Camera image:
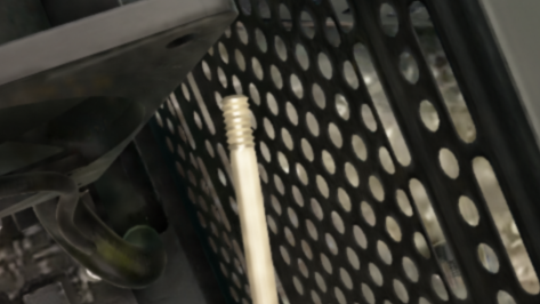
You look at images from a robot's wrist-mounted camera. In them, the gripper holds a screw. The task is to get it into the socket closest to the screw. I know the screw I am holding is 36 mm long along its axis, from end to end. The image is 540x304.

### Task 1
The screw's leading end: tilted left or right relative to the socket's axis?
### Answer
Right
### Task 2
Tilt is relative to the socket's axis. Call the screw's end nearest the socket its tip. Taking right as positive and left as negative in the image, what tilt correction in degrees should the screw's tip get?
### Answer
-14°
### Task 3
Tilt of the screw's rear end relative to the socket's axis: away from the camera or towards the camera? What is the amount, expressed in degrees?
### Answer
Towards, 1 deg
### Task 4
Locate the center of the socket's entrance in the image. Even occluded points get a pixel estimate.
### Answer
(181, 40)
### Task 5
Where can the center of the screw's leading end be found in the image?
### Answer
(233, 96)
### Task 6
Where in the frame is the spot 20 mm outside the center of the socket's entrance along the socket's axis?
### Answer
(247, 194)
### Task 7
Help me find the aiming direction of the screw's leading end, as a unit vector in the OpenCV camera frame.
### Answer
[-0.15, -0.99, -0.03]
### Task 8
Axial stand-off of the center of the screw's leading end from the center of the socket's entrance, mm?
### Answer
8 mm
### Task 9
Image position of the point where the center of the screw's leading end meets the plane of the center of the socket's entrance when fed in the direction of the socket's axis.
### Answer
(206, 32)
